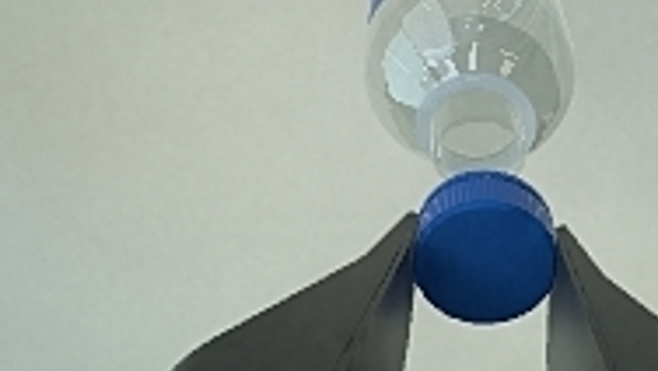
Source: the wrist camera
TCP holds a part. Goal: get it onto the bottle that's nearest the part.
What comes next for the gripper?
Swing the part's tail end 2 degrees right and 12 degrees to the far side, pivoting on its leading end. Move the part 2 mm to the far side. Then push it straight on.
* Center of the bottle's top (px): (479, 155)
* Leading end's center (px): (485, 232)
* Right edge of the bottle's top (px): (526, 152)
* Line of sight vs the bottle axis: 35 degrees
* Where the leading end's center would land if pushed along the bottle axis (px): (478, 148)
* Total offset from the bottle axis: 2 mm
